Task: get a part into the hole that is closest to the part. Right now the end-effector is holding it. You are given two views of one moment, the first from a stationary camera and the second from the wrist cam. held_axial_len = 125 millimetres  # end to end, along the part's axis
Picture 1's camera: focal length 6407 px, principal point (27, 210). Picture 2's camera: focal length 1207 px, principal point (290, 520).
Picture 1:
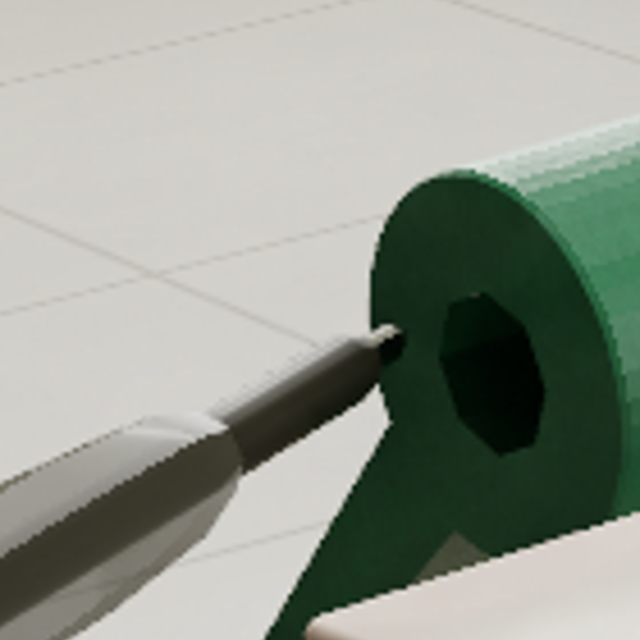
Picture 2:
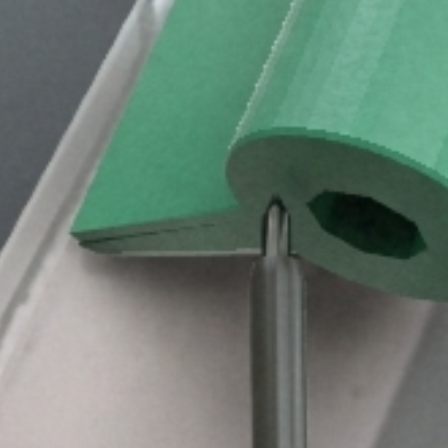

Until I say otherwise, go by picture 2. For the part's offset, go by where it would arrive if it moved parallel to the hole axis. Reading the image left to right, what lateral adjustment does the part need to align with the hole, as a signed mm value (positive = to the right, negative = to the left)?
+9.9 mm

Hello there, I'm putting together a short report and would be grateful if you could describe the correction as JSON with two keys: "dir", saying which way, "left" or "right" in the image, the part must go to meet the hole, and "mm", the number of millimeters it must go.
{"dir": "right", "mm": 9.9}

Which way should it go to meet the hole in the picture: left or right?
Right

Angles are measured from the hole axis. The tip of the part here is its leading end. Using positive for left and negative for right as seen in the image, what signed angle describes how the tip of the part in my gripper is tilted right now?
22.2°
